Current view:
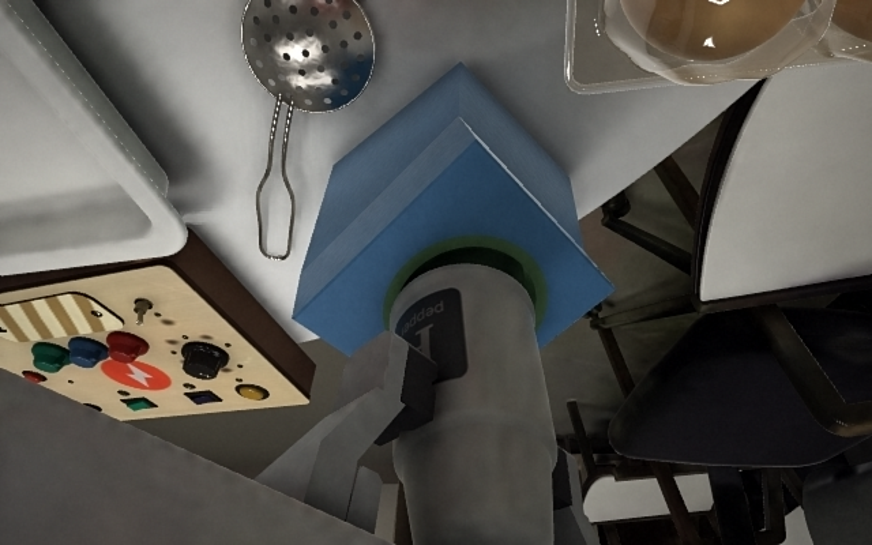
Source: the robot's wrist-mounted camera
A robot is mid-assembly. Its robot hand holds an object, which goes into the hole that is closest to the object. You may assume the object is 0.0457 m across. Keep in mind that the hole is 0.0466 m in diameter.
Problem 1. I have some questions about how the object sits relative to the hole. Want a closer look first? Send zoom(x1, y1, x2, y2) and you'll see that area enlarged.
zoom(140, 35, 650, 545)
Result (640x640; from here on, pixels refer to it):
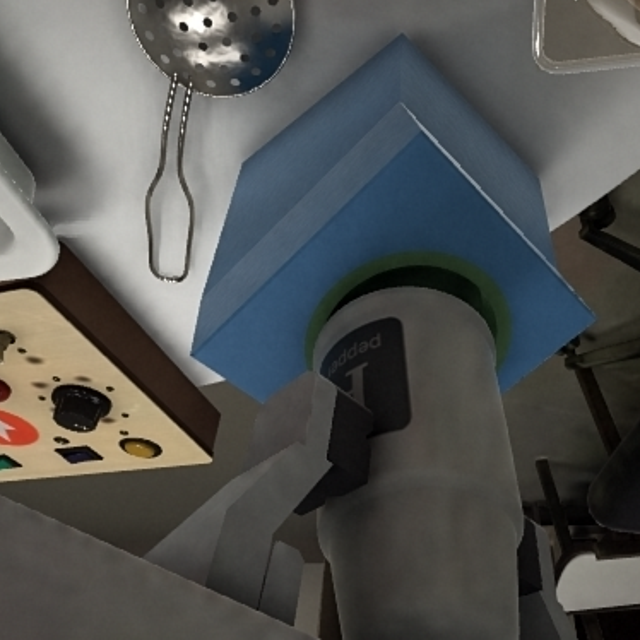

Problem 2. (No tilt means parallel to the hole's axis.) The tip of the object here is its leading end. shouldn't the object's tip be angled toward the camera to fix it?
no

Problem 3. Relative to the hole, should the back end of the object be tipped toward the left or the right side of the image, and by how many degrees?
Toward the right side, 8 degrees

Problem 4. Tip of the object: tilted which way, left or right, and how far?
8° to the right
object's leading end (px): (403, 359)
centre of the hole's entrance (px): (409, 345)
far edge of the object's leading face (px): (424, 419)
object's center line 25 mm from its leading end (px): (411, 434)
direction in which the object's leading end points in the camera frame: [-0.02, -0.59, 0.81]
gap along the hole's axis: 5.1 mm
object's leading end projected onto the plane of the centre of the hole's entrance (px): (400, 347)
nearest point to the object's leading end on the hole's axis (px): (413, 356)
